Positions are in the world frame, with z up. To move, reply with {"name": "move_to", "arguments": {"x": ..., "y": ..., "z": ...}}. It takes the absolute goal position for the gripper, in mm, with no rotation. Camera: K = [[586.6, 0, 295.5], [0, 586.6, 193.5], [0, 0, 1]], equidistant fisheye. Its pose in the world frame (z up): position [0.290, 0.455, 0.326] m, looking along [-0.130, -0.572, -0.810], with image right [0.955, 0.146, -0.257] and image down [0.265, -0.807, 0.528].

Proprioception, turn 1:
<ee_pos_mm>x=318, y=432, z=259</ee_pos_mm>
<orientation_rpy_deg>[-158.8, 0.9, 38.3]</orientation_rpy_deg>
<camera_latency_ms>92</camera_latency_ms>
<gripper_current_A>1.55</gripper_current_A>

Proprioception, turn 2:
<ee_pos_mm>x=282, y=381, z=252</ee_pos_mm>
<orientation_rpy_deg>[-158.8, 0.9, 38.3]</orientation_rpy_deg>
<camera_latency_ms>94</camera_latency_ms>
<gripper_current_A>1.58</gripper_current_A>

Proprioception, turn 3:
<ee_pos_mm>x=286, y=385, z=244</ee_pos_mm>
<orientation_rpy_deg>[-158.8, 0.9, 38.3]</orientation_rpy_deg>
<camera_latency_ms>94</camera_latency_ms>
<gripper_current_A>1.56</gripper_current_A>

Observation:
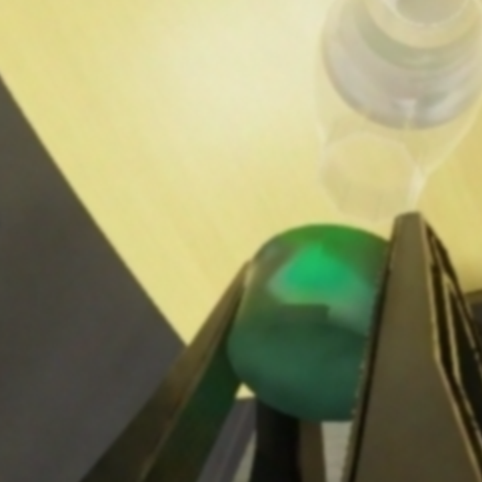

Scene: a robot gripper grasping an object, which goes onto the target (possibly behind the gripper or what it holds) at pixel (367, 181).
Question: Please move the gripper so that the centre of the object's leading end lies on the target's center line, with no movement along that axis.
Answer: {"name": "move_to", "arguments": {"x": 286, "y": 387, "z": 244}}

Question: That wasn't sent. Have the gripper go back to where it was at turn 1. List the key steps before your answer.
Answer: Now at x=286, y=385, z=244
Move by x=32, y=47, z=15
x: 286 + 32 = 318
y: 385 + 47 = 432
z: 244 + 15 = 259
Final answer: {"name": "move_to", "arguments": {"x": 318, "y": 432, "z": 259}}

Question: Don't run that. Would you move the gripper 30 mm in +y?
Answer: {"name": "move_to", "arguments": {"x": 286, "y": 415, "z": 244}}

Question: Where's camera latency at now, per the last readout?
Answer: 94 ms
